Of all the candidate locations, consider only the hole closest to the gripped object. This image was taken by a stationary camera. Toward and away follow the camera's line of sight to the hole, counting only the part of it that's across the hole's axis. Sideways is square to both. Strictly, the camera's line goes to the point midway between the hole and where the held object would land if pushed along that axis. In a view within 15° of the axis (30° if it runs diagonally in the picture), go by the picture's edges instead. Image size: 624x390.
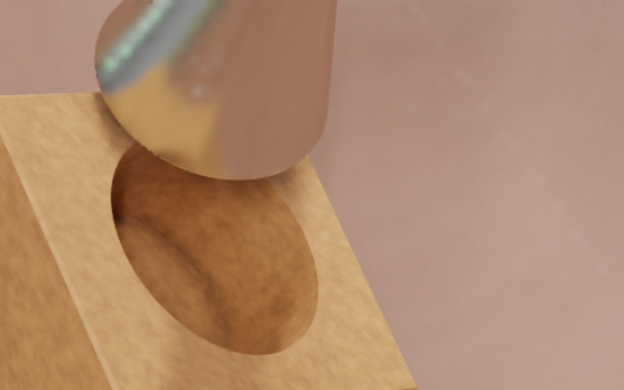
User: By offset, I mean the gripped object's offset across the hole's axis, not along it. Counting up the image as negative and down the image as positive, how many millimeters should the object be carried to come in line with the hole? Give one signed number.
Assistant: +21.9 mm

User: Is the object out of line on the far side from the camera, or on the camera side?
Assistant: On the far side from the camera, 17.9 mm.

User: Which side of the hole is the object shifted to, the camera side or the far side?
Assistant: The far side, 17.9 mm.

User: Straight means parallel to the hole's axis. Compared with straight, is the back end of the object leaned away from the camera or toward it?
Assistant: Toward the camera

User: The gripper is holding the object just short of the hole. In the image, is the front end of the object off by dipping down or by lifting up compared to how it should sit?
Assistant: down

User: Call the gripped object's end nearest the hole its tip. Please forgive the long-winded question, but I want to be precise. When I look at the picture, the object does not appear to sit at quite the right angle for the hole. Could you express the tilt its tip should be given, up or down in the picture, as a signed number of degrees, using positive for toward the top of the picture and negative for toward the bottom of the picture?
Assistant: +13.8°
